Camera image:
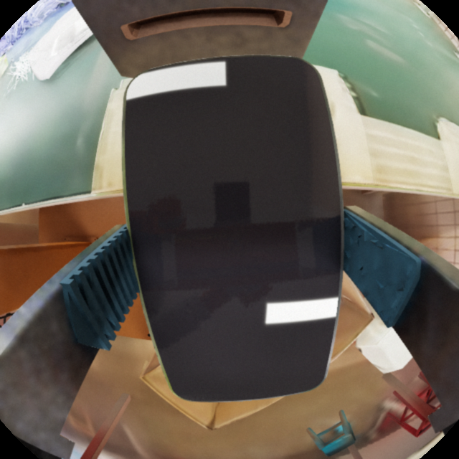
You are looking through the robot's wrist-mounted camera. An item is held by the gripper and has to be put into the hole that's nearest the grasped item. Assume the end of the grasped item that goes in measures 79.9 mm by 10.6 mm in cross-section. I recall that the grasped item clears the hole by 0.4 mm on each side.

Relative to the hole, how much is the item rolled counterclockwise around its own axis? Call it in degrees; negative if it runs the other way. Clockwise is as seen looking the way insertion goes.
2
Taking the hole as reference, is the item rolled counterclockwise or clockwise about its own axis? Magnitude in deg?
counterclockwise, 2°
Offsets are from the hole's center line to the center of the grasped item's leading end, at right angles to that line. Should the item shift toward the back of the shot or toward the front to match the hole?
Toward the front
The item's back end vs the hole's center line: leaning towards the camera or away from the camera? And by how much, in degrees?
away, 8°
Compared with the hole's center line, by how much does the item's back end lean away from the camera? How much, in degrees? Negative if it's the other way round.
8
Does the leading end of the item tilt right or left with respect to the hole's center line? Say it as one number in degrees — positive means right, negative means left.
-1
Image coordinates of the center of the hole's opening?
(205, 17)
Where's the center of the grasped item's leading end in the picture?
(220, 62)
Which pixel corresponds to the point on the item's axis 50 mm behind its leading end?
(232, 176)
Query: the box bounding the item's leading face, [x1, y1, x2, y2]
[140, 53, 301, 80]
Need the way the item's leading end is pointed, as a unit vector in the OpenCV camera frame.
[-0.09, -0.99, -0.12]
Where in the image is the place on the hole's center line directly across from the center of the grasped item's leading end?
(206, 61)
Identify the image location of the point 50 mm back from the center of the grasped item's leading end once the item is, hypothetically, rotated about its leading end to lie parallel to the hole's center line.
(229, 172)
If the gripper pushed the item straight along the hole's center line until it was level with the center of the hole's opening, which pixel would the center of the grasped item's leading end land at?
(217, 18)
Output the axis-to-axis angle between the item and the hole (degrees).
8°
